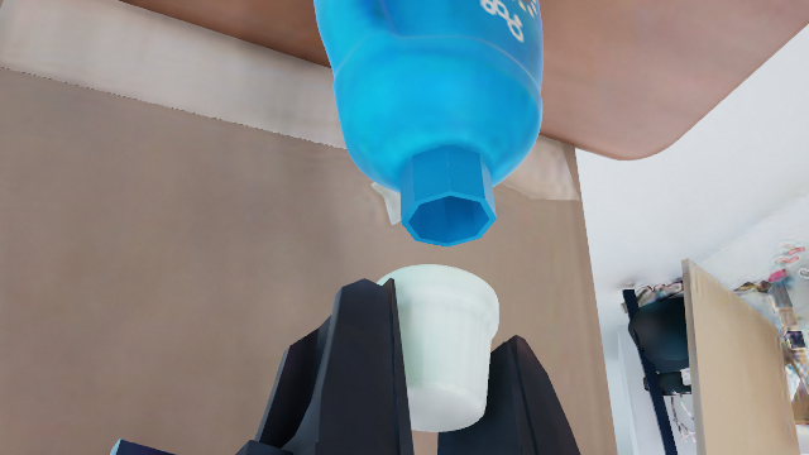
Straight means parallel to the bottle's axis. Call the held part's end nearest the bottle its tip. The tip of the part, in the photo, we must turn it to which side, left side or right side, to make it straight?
left
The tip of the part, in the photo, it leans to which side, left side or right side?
right
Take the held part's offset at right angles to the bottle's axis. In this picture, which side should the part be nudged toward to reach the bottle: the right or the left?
It should be nudged toward the right.
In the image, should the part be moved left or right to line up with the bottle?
Right
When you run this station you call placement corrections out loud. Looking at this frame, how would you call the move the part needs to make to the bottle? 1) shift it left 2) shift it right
2
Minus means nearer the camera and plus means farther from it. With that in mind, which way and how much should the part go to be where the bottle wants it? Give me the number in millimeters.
-1.6 mm
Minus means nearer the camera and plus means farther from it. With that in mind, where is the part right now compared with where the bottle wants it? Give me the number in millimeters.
+1.6 mm
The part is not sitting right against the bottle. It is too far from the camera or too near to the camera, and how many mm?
Too far from the camera, by 1.6 mm.
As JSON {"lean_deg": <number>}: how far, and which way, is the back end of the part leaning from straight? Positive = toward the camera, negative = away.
{"lean_deg": 5}
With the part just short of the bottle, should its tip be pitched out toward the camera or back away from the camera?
Out toward the camera
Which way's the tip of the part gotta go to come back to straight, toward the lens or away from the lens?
Toward
